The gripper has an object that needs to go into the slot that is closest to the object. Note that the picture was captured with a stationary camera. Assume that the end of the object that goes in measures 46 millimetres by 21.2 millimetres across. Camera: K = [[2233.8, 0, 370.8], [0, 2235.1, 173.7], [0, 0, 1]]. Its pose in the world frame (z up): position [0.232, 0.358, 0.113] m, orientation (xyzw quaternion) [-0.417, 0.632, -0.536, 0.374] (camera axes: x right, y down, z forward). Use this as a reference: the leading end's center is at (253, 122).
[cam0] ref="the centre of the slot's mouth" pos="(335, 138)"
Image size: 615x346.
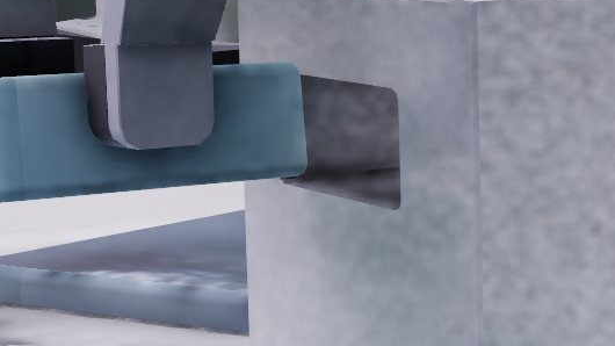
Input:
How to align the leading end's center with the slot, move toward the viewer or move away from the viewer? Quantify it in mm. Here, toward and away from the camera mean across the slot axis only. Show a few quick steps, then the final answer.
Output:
Leading end at (253, 122), slot at (335, 138)
Gap along the axis ≈ 15.3 mm
Pushed straight in, it lands at (322, 115)
Its miss has a component of 10.8 px away from the viewer
Scale that way ≈ 2.51 px/mm
Offset = 10.8 / 2.51 = 4.3 mm
Final answer: 4.3 mm toward
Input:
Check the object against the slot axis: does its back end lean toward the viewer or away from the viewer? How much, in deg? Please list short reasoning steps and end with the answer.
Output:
Leading end at (253, 122)
30 mm back along its center line: (111, 132)
If it were straight, that would be at (109, 136)
The difference has a component of 1.8 px toward the viewer
At about 2.18 px/mm, that's 1.8 / 2.18 = 0.8 mm
Its back end leans asin(0.8 / 30) = 2° that way, so its leading end points away from the viewer
Final answer: 2 deg toward
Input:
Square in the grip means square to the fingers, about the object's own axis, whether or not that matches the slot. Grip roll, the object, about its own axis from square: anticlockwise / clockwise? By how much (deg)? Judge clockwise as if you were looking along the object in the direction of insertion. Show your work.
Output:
Across its leading end, its midline runs from (248, 68) to (257, 176)
Square in the fingers, that would run from (251, 68) to (255, 175)
So it's rolled about 5° anticlockwise
Final answer: 5 deg anticlockwise
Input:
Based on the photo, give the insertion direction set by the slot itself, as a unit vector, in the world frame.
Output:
[0.16, -0.99, 0.00]
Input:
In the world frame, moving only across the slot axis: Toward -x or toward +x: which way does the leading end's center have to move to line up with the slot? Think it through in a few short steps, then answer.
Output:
Move toward the bottom of the picture ≈ 4.6 mm, along [-0.14, -0.02, -0.99]
Move away from the viewer ≈ -4.3 mm, along [0.98, 0.15, -0.14]
x: 4.6 × -0.14 + -4.3 × 0.98 = -4.9 mm
Final answer: -x
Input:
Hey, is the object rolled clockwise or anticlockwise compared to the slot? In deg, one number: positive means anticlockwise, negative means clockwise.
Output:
8
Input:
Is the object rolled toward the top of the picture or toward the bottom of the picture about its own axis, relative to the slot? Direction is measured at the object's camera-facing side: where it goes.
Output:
up
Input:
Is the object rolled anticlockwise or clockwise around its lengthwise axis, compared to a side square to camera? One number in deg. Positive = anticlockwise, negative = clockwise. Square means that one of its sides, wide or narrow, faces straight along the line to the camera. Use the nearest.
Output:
0
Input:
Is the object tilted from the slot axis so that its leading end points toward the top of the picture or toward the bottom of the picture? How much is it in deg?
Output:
1 deg down
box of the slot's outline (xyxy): [275, 70, 401, 212]
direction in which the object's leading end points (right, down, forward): [0.85, -0.08, 0.53]
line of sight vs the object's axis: 61 deg
